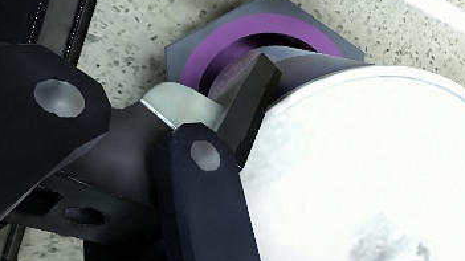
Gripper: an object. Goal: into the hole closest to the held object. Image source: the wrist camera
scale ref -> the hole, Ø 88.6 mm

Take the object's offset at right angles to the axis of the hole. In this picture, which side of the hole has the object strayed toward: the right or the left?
It has strayed toward the right.
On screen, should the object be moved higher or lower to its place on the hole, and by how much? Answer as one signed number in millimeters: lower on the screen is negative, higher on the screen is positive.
+4.9 mm
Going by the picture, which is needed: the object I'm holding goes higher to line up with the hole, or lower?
higher
